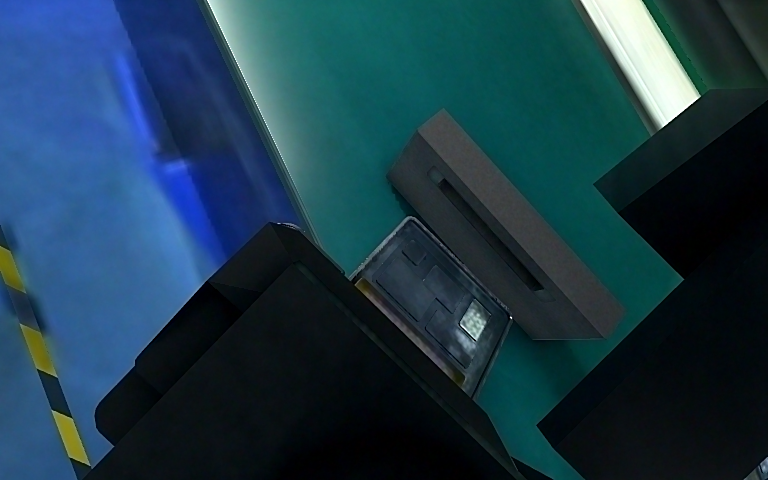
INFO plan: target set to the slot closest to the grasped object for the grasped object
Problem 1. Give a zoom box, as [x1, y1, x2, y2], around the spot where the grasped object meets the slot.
[290, 130, 550, 390]
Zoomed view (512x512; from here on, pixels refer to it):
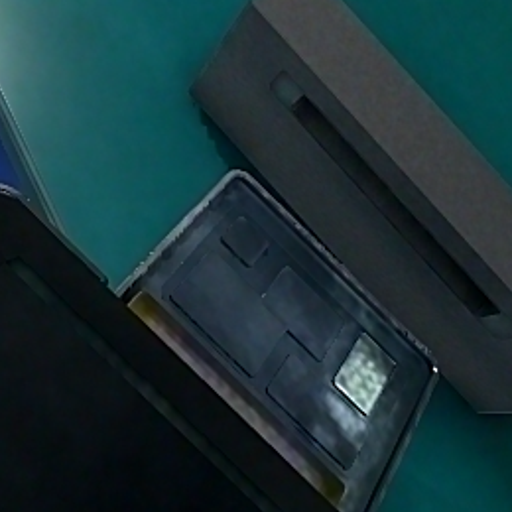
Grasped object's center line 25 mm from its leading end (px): (295, 327)
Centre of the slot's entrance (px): (392, 208)
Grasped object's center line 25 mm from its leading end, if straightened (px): (275, 330)

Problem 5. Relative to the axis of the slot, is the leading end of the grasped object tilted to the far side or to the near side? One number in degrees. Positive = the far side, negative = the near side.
+19.0
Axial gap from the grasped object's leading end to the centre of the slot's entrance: 26.8 mm

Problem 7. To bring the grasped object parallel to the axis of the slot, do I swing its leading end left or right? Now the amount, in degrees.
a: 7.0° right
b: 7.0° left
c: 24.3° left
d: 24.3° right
a

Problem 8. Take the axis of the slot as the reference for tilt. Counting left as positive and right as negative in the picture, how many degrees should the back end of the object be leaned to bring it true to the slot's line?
7.0°
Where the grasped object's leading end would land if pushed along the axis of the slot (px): (393, 209)
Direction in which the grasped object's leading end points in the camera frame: [0.53, -0.55, 0.64]
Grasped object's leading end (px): (334, 269)

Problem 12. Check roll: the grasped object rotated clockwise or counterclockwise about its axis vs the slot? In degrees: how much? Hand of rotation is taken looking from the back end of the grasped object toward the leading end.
Counterclockwise, 0.7°
